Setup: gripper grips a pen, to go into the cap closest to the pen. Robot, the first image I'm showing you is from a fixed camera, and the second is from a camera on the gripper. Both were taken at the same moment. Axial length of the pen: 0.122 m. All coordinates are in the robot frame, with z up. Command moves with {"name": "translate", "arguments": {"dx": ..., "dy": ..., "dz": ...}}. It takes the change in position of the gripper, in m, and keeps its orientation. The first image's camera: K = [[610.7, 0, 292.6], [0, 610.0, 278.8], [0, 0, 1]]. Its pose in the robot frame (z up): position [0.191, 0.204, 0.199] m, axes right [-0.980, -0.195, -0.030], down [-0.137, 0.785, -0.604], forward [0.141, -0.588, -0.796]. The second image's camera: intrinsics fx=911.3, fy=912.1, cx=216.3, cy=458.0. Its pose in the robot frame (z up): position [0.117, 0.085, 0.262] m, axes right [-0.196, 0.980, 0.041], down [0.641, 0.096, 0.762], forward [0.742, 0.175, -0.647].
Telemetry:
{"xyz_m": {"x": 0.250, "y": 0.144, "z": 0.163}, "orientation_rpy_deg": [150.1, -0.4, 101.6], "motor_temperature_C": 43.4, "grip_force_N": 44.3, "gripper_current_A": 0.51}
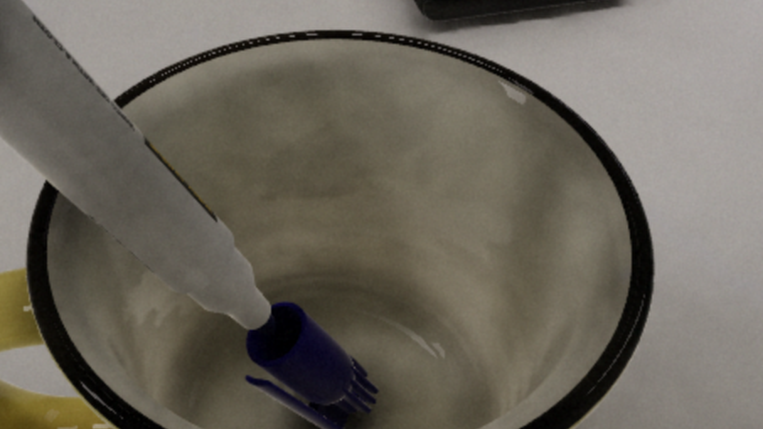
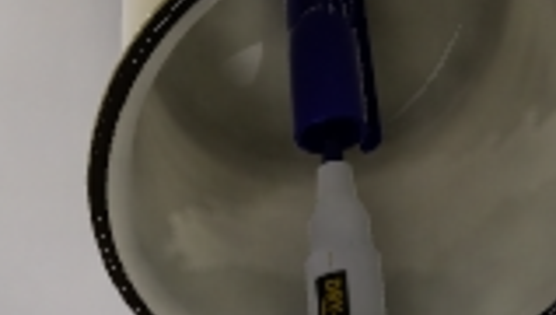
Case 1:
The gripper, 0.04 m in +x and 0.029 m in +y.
{"name": "translate", "arguments": {"dx": 0.040, "dy": 0.029, "dz": 0.000}}

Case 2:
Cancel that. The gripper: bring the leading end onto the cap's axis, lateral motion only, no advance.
{"name": "translate", "arguments": {"dx": 0.000, "dy": 0.000, "dz": 0.000}}
